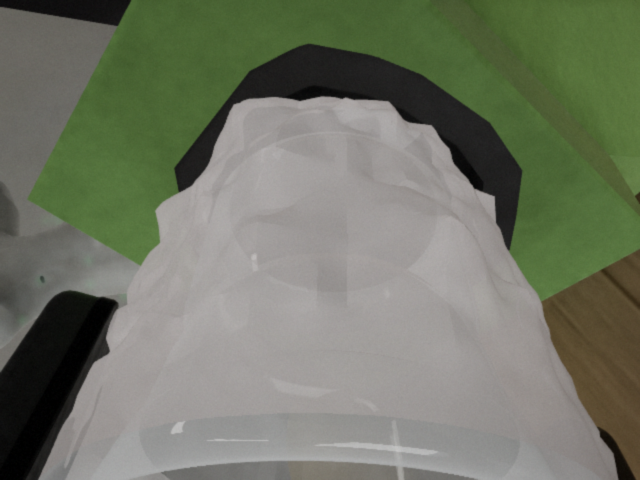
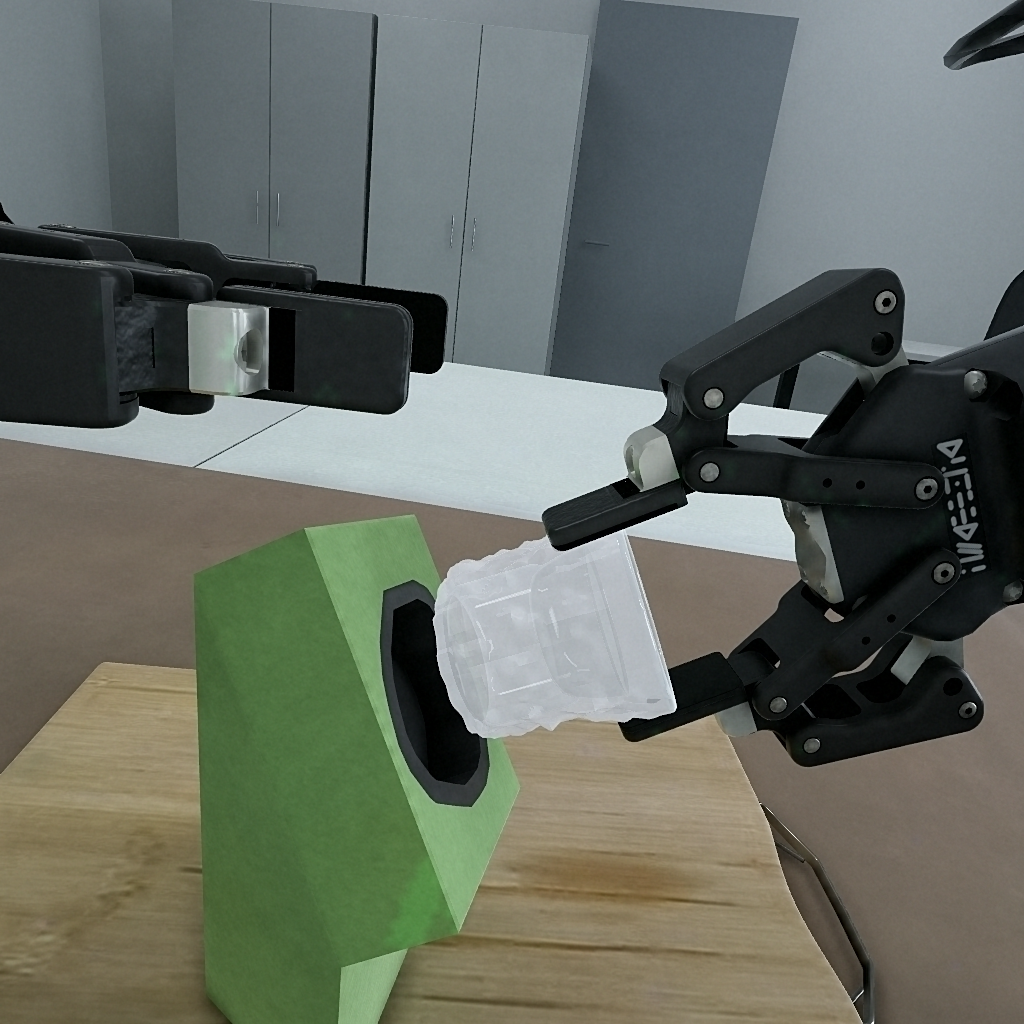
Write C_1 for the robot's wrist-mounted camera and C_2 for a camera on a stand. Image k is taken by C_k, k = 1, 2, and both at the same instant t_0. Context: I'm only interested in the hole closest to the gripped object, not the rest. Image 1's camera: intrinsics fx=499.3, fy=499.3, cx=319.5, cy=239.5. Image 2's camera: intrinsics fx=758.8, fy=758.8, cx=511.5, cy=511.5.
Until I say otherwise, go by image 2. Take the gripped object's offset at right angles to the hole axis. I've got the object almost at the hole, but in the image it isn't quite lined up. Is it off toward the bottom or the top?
top
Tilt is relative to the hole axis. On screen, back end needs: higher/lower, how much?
Higher, 5°
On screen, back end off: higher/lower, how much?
Lower, 5°
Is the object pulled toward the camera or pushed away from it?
pushed
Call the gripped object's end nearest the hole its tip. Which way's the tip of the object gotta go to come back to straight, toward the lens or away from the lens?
Away
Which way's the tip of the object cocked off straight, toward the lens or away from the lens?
Toward
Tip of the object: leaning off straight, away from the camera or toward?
Toward
